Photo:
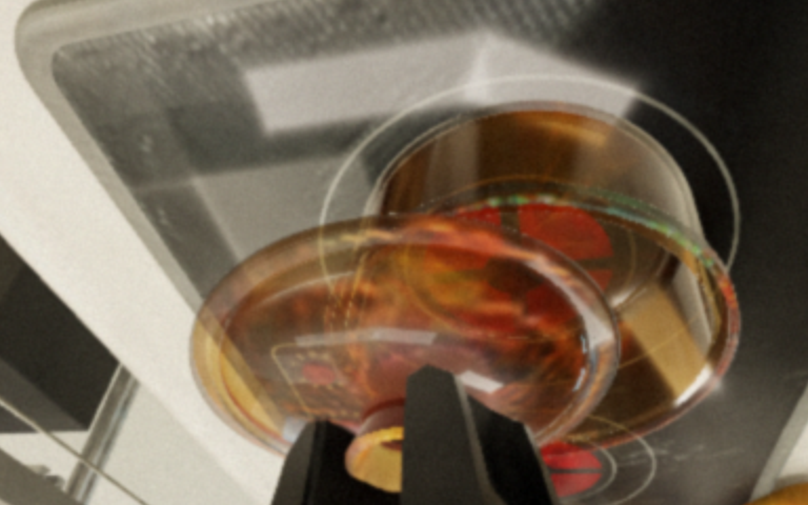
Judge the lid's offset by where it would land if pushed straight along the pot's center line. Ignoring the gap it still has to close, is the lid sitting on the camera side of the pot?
Yes
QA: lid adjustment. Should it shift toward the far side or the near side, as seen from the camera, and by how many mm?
Far side, 9.1 mm
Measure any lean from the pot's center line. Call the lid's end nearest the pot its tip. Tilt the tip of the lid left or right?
Right
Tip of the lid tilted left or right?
Left
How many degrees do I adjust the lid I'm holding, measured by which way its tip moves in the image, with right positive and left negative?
7°
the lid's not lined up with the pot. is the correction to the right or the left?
to the right
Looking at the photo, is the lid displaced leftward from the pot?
Yes
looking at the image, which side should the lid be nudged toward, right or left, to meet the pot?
right
